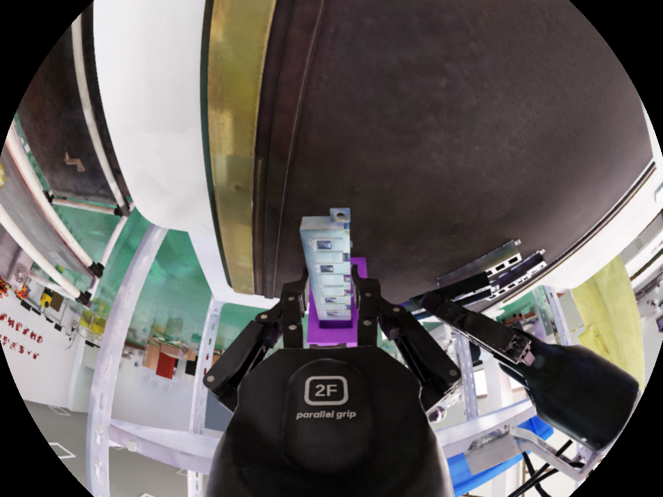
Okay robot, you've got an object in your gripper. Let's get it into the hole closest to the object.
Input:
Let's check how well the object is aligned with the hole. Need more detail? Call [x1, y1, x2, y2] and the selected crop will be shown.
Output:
[260, 200, 410, 350]
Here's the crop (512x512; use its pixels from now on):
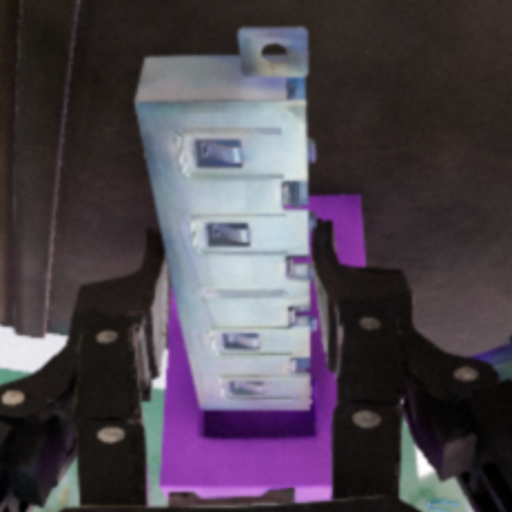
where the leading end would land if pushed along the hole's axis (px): (257, 398)
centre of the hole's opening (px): (257, 409)
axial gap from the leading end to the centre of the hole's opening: 6.0 mm

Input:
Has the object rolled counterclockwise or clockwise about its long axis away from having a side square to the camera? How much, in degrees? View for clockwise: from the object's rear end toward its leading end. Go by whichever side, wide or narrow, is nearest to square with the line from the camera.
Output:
5.5° clockwise
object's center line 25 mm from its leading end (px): (252, 342)
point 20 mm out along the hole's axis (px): (255, 384)
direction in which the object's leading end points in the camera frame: [0.05, 0.74, 0.68]

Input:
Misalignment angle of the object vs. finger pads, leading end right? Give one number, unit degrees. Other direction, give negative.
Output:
-0.7
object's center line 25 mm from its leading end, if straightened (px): (252, 357)

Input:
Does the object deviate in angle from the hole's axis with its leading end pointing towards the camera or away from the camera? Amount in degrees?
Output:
10.5° towards

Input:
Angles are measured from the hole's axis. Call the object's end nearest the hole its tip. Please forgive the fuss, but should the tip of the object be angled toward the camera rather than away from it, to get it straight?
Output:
No
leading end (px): (256, 390)

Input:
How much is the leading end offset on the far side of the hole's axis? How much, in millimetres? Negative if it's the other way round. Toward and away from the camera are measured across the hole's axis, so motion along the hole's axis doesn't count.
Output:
3.5
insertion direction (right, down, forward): [0.05, 0.60, 0.80]

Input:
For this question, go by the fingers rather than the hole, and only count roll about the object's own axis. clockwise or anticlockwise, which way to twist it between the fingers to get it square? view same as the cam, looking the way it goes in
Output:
anticlockwise

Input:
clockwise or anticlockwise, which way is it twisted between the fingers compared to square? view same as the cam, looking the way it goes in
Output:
clockwise
